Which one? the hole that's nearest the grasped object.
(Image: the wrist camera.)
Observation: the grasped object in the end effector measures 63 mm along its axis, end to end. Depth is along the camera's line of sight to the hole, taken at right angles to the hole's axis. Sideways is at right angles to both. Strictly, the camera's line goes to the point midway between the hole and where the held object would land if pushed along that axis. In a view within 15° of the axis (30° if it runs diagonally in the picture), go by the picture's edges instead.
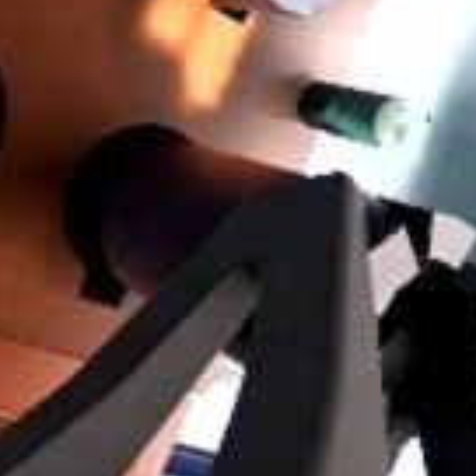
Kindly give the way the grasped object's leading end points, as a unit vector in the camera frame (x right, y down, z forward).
[-0.50, -0.08, 0.86]

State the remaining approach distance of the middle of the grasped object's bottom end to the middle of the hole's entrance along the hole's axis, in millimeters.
6.6 mm

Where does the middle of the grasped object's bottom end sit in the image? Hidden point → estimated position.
(175, 221)

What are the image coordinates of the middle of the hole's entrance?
(138, 216)

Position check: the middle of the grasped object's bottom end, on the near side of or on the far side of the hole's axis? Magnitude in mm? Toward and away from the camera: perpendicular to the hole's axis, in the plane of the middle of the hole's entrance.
far side, 3.2 mm

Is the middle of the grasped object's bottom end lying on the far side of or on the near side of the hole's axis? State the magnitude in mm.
far side, 3.2 mm

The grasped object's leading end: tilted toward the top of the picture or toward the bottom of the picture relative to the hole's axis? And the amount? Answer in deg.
down, 2°

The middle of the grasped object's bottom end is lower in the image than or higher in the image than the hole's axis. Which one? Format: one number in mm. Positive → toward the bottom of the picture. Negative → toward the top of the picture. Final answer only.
-2.6

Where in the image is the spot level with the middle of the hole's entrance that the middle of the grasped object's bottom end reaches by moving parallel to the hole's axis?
(159, 211)

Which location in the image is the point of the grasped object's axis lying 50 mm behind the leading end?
(362, 307)

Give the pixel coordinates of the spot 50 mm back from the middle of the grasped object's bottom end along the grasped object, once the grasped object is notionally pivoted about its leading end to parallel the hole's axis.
(358, 324)

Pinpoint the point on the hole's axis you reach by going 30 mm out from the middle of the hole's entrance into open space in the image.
(223, 267)
